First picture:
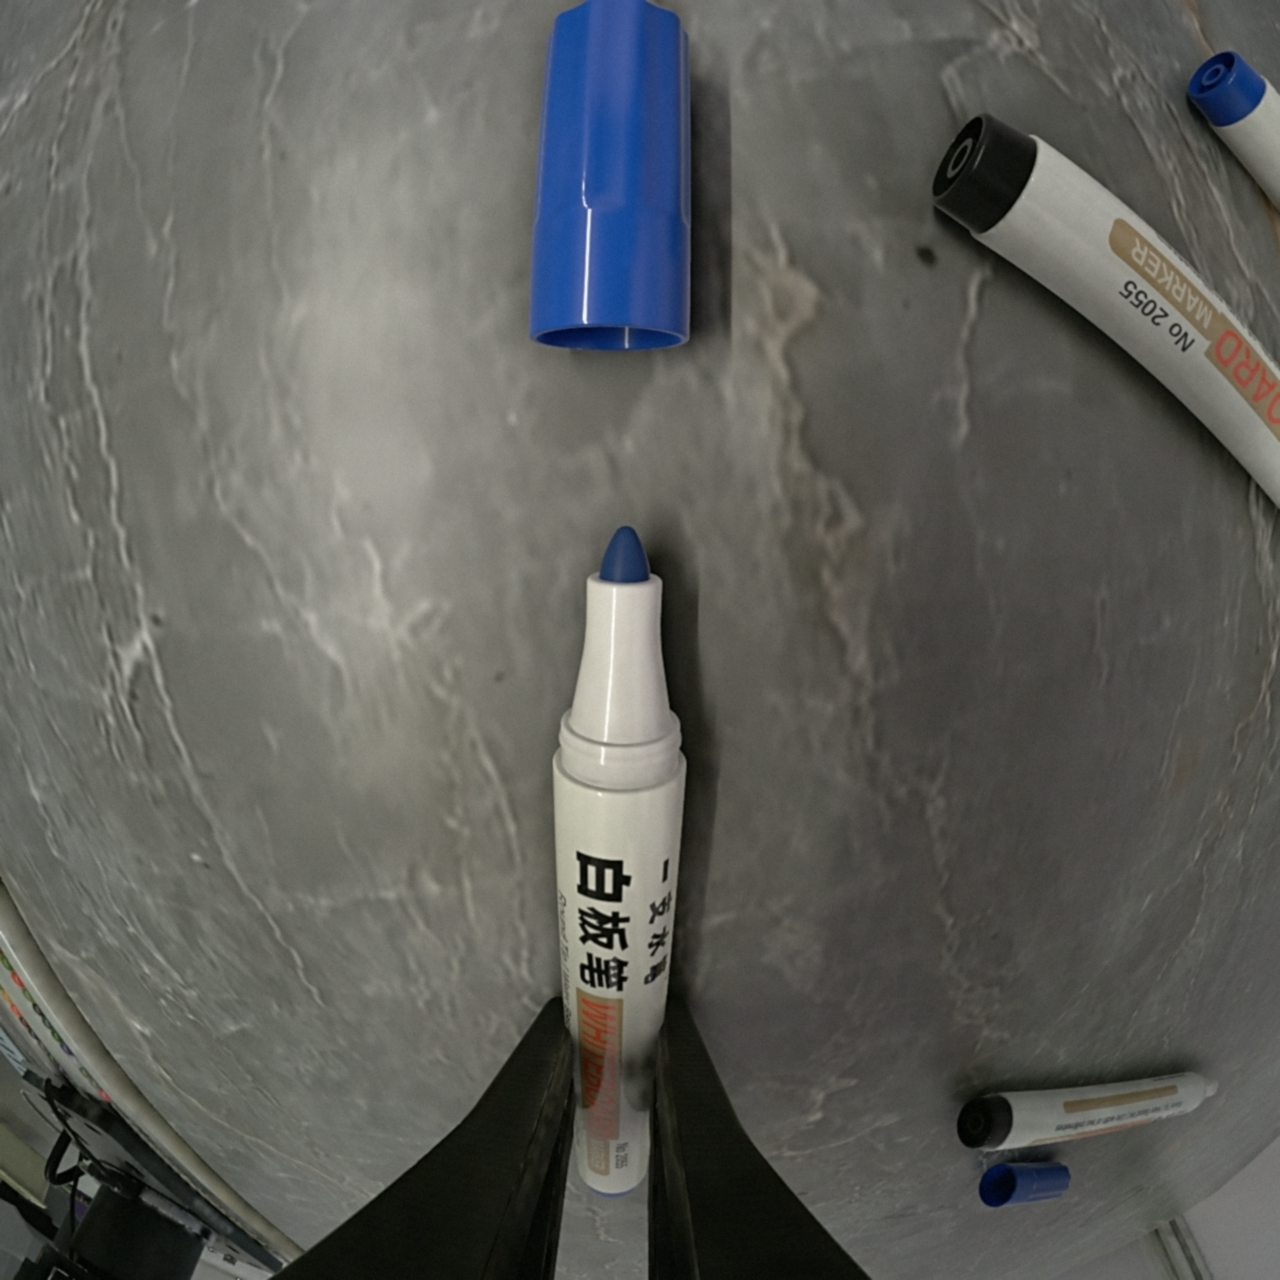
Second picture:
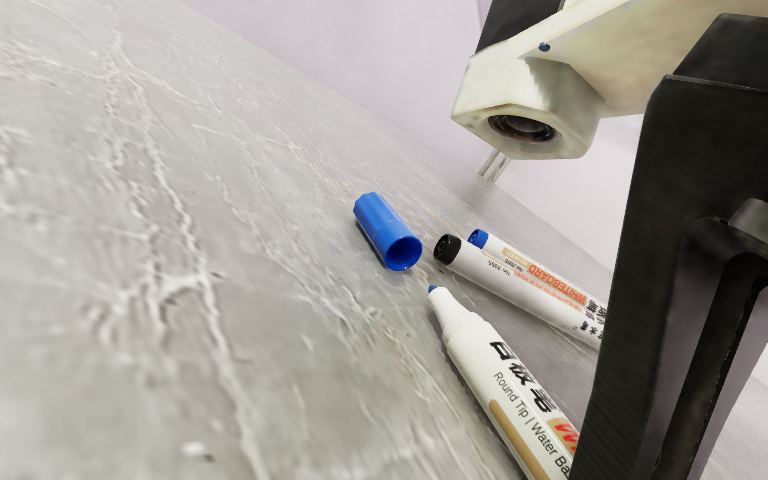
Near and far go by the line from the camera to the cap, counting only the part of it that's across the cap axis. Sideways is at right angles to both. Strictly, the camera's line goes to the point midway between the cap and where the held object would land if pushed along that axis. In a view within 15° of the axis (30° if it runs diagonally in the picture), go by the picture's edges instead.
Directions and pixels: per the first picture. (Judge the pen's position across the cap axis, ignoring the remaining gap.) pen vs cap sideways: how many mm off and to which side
1.8 mm, right
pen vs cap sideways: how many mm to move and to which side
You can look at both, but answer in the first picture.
1.8 mm, left
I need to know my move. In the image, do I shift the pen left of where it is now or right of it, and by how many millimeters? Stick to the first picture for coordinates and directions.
Left of it, 1.8 mm
